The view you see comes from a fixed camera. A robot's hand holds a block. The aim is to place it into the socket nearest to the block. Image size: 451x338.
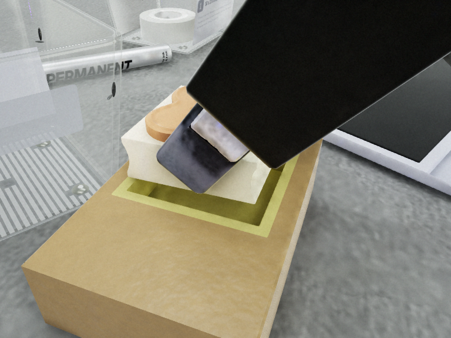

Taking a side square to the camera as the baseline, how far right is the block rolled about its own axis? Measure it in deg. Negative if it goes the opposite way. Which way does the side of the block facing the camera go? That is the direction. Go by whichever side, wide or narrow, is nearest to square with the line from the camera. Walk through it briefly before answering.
Across its bottom, its midline runs from (158, 144) to (272, 166)
Square to the camera, that would run from (151, 156) to (273, 153)
So it's rolled about 22° left
Final answer: -22
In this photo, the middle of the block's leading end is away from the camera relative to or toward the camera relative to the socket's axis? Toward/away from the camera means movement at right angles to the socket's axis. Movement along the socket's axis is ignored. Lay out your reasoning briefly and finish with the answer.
Bottom at (213, 155), socket at (215, 168)
Gap along the axis ≈ 1.9 mm
Pushed straight in, it lands at (213, 158)
Its miss has a component of 9.2 px away from the camera
Scale that way ≈ 1.39 px/mm
Offset = 9.2 / 1.39 = 6.6 mm
Final answer: Away
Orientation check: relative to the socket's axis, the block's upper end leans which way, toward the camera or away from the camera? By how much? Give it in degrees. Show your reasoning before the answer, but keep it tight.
If it were straight, the block would be seen about 56° from end-on
It's seen about 58° from end-on
Its upper end leans 58 - 56 = 2° away from the camera, so its bottom points toward the camera
Final answer: 2° away
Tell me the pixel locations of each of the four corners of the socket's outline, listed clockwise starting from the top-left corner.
(185, 126), (291, 148), (259, 226), (126, 190)
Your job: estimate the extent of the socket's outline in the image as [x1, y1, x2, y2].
[126, 126, 291, 226]
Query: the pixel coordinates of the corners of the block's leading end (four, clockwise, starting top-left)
(183, 119), (286, 136), (254, 205), (127, 177)
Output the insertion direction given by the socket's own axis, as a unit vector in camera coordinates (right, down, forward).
[-0.02, 0.81, 0.59]
